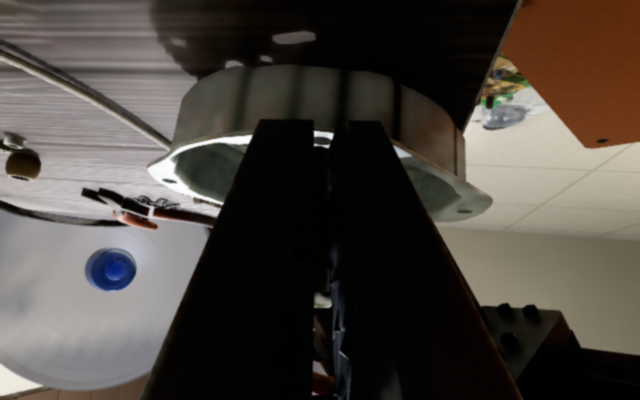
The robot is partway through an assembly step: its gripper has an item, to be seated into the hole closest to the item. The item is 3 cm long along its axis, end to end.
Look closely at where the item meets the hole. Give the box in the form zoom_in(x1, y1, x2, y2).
zoom_in(250, 80, 460, 290)
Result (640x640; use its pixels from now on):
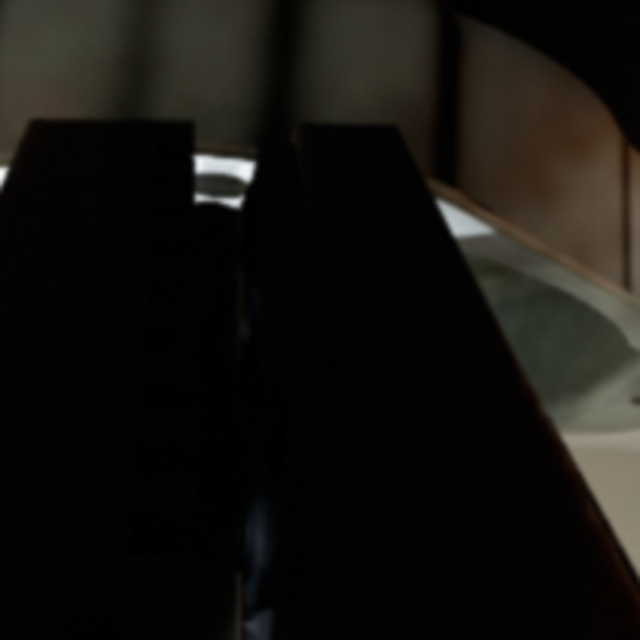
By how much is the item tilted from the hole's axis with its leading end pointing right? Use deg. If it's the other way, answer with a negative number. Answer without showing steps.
-5
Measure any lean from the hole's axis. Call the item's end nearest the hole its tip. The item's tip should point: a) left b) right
b
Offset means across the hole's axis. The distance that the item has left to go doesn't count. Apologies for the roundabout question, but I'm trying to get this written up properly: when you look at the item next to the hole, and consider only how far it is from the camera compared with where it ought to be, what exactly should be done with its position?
Move it farther from the camera
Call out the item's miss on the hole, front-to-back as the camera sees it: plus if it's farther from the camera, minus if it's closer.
-3.3 mm
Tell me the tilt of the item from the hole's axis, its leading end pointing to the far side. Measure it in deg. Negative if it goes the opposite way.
0
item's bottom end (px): [208, 208]
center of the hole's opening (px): [217, 185]
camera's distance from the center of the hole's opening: 8.8 cm
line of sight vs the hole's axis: 69°
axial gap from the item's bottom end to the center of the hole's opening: 2.9 mm
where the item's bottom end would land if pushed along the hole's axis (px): [213, 166]
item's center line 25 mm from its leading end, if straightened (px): [166, 601]
